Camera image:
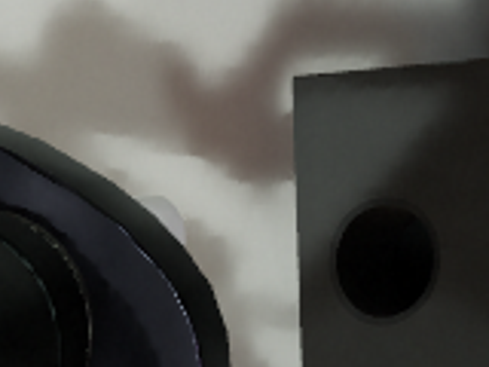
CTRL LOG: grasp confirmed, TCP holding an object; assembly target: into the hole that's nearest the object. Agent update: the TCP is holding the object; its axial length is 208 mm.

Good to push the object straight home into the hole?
Not yet. Tilt the object's rear end 8° up in the image and 7° toward the camera, pivoting on its leading end. Shift the object 9.6 mm toward the camera. Then slide it straight in.
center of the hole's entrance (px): x=384, y=261
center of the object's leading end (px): x=152, y=239
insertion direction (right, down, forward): [0.47, 0.23, 0.85]
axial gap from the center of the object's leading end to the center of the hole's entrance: 29.1 mm
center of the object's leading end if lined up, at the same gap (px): x=248, y=249
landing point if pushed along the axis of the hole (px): x=296, y=252
